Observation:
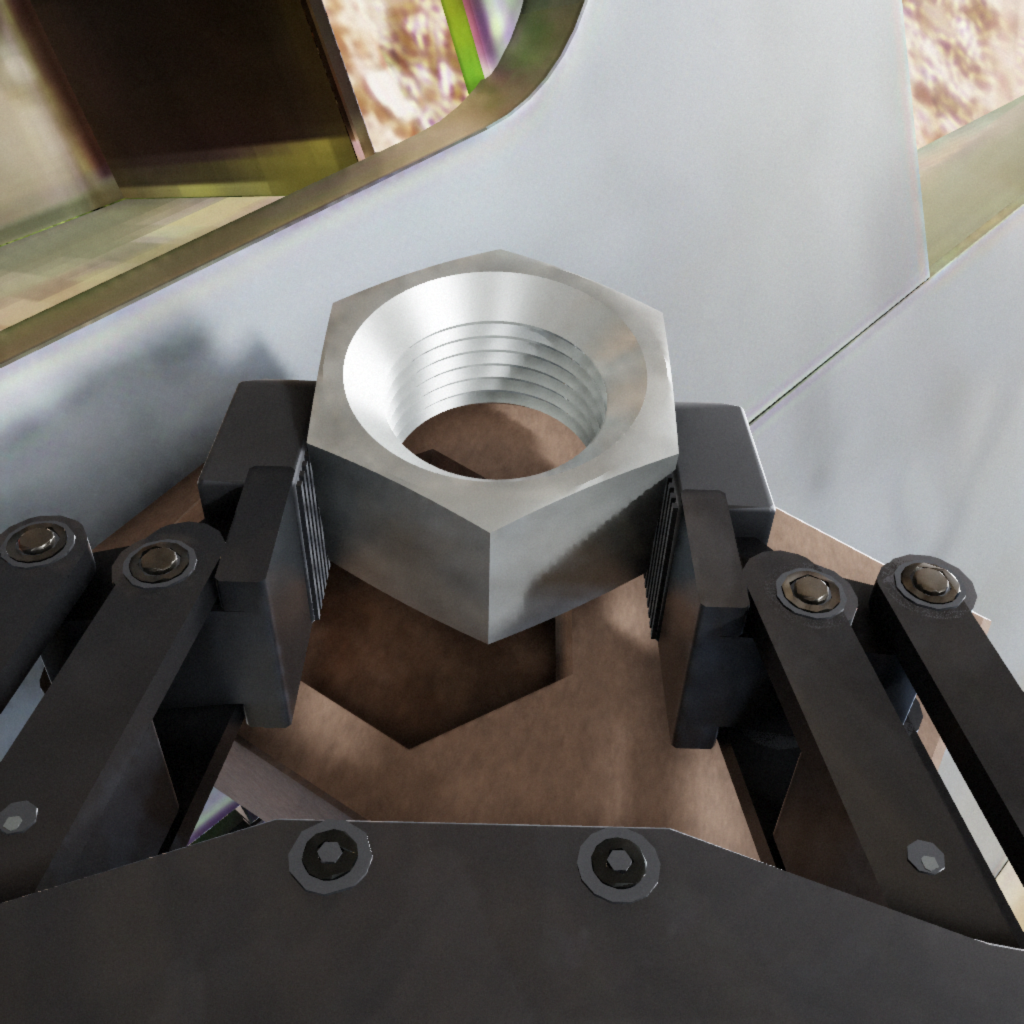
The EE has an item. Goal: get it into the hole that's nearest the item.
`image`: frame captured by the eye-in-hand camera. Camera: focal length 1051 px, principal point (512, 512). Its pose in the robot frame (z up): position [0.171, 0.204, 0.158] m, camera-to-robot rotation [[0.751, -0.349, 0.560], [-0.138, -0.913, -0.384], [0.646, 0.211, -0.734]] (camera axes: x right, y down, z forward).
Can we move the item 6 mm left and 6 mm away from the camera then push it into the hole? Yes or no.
No. That move goes the wrong way. Tilt the item's rear end 6° right and 3° toward the camera, pivoting on its leading end. Shift the item 6 mm left and 6 mm toward the camera. Then slide it straight in.

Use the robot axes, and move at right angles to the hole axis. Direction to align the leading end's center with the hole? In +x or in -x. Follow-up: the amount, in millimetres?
9 mm -x

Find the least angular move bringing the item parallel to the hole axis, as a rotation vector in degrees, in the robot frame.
[6, 2, -1]

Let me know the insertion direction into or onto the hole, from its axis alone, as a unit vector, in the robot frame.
[0.16, -0.82, -0.55]

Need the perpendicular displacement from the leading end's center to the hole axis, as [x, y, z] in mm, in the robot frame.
[-8.9, -1.4, -0.5]
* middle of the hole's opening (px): (421, 584)
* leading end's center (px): (493, 497)
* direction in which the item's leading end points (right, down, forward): [-0.03, 0.63, 0.78]
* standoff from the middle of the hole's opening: 9 mm
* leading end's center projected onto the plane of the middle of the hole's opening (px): (484, 544)
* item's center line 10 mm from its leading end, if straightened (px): (504, 438)
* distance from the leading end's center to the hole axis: 9 mm
